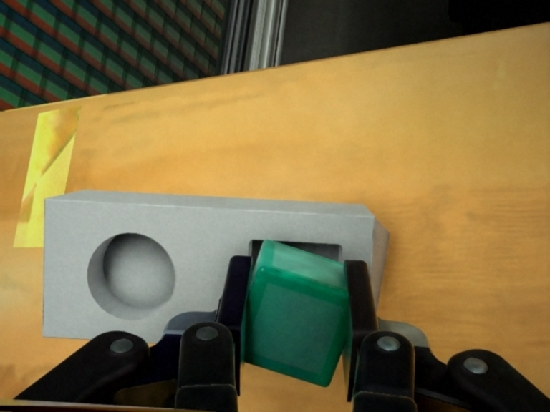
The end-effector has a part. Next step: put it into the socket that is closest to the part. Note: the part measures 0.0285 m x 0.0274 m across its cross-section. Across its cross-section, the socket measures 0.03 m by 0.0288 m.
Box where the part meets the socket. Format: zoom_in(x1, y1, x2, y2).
zoom_in(200, 170, 380, 350)
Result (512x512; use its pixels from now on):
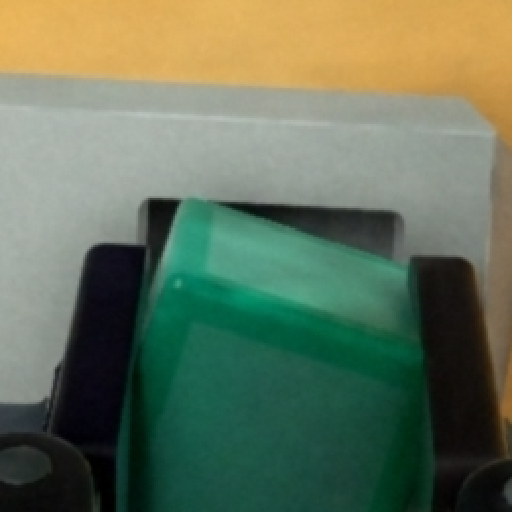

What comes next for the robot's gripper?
Swing the part's back end 6.1° toward the top of the picture, pivoting on its leading end. Turn it 15.5° anticlockwise, as seen from its back end. Move the part 0.5 mm to the left. Then guide it straight in.

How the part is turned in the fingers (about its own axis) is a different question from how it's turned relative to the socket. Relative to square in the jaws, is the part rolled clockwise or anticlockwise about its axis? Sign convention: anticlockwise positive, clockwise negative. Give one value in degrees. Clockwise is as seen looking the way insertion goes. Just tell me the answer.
-15.3

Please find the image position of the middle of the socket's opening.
[265, 330]

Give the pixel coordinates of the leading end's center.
[269, 347]

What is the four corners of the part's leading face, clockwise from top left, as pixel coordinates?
[183, 190], [436, 272], [353, 499], [106, 420]

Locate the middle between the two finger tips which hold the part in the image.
[273, 324]

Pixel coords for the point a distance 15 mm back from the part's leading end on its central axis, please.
[268, 397]

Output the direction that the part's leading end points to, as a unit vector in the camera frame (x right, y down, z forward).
[0.03, -0.21, 0.98]

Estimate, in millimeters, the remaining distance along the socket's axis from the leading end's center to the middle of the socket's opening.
Hard to tell from nearly end-on: probably 0 to 11 mm. A look from the side would settle it.

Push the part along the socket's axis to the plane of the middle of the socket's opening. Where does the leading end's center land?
[270, 330]

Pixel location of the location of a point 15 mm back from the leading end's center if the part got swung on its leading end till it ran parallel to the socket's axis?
[268, 382]
